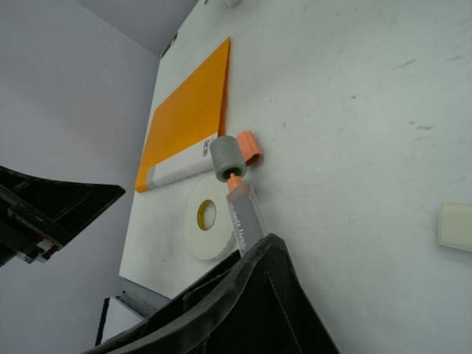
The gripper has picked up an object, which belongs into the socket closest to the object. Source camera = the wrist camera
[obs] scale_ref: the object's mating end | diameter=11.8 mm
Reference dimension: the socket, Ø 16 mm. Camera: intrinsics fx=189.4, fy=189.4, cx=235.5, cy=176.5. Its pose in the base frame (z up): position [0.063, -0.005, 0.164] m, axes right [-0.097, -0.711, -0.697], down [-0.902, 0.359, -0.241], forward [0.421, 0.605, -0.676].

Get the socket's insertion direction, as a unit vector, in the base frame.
[0.98, 0.22, 0.00]

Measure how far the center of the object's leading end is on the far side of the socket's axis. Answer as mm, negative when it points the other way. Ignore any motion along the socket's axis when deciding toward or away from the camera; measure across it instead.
-7

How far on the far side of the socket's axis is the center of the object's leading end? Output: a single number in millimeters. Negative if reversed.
-7

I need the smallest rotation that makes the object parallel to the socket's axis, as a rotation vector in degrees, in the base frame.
[0, 2, 0]

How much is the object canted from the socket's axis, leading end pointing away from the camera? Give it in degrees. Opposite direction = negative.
-2

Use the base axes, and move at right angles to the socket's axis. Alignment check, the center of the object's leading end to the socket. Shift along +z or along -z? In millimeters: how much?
6 mm -z
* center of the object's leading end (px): (231, 173)
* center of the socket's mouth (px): (231, 173)
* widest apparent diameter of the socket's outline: 20 px
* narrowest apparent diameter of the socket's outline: 11 px
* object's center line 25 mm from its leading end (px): (241, 201)
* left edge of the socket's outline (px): (222, 176)
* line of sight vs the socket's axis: 56°
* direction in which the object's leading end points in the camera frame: [-0.27, -0.81, 0.51]
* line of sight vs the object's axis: 58°
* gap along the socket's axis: 5 mm
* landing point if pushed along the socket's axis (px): (230, 168)
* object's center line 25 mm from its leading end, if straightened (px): (240, 201)
